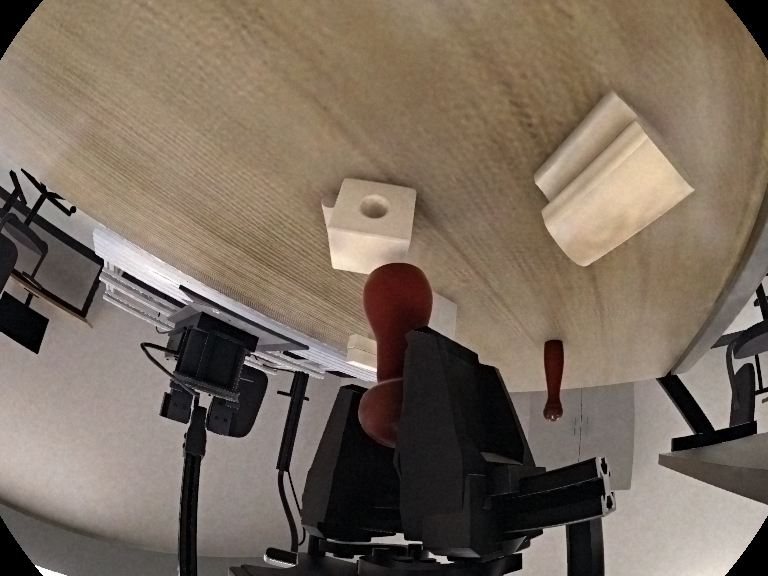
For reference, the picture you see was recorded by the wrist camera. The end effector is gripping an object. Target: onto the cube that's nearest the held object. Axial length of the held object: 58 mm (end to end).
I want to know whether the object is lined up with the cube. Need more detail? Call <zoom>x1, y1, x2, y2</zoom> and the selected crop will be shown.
<zoom>250, 160, 500, 410</zoom>
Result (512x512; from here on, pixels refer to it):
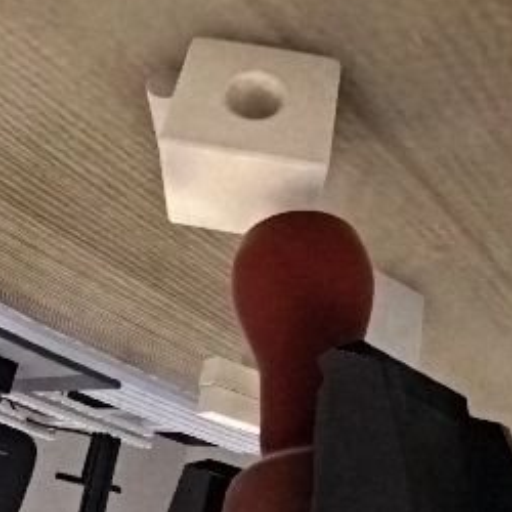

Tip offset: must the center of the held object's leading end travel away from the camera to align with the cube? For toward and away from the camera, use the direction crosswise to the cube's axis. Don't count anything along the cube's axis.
Yes

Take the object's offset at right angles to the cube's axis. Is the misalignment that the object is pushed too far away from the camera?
No

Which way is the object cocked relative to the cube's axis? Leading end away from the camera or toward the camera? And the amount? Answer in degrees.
Away, 13 degrees

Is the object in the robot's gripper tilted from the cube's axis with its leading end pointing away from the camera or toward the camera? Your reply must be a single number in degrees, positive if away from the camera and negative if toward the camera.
13

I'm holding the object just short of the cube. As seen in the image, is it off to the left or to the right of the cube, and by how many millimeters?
To the right, 13.0 mm
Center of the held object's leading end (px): (299, 251)
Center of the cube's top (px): (237, 200)
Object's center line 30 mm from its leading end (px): (312, 403)
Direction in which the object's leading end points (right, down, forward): [-0.05, -0.78, 0.63]
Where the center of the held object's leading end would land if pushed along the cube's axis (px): (307, 204)
